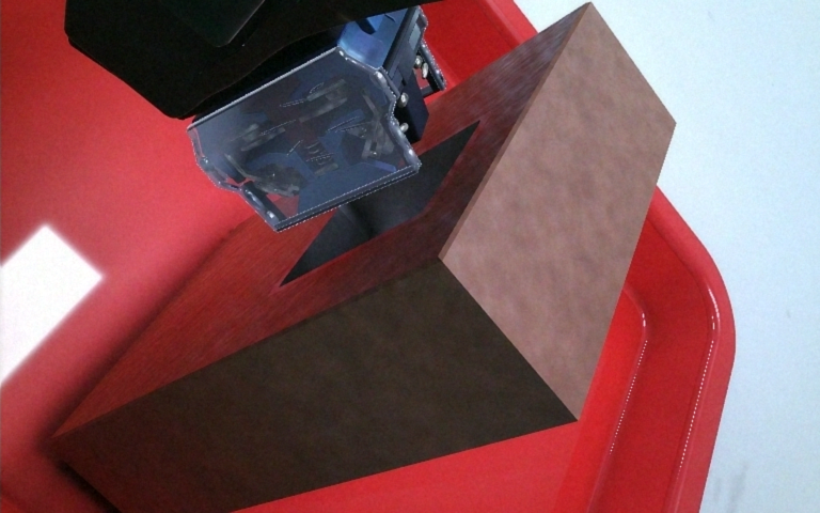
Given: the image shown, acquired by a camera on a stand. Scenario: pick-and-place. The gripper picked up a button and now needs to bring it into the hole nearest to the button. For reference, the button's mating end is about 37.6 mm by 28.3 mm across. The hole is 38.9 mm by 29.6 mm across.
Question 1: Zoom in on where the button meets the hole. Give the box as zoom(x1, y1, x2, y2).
zoom(210, 40, 610, 440)
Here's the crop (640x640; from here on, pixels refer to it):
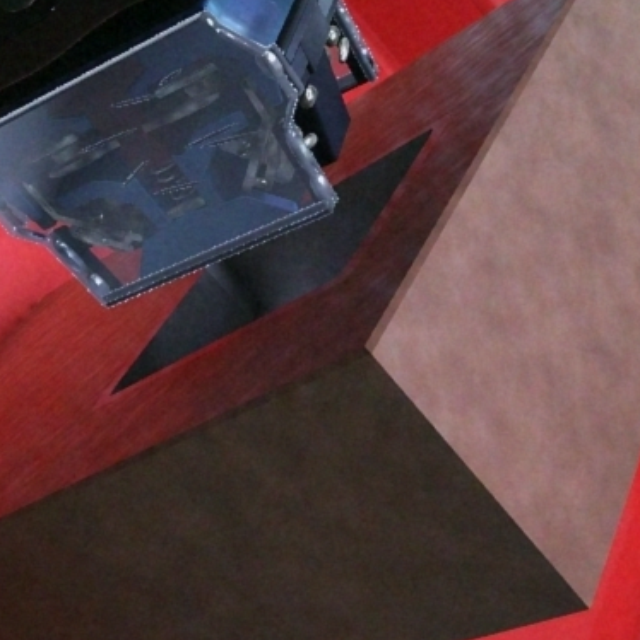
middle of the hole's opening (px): (269, 263)
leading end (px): (246, 187)
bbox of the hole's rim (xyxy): [105, 124, 437, 399]
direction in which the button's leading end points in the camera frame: [0.53, 0.70, 0.47]
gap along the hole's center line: 8.6 mm
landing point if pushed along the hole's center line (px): (296, 246)
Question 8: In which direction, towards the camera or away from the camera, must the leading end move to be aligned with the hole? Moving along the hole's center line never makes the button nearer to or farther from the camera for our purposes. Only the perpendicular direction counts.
away
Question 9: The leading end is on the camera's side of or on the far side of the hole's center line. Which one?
camera's side
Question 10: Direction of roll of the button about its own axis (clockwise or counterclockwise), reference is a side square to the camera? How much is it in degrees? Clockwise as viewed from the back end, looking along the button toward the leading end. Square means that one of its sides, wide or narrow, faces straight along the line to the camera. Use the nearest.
clockwise, 31°
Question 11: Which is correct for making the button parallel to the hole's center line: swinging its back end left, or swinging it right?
left
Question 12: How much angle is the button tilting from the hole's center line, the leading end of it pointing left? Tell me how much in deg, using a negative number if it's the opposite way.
3
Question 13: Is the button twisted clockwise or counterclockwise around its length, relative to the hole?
counterclockwise
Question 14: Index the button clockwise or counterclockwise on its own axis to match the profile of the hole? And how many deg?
clockwise, 9°
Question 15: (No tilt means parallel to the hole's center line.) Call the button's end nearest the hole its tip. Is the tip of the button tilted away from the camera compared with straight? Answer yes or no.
yes
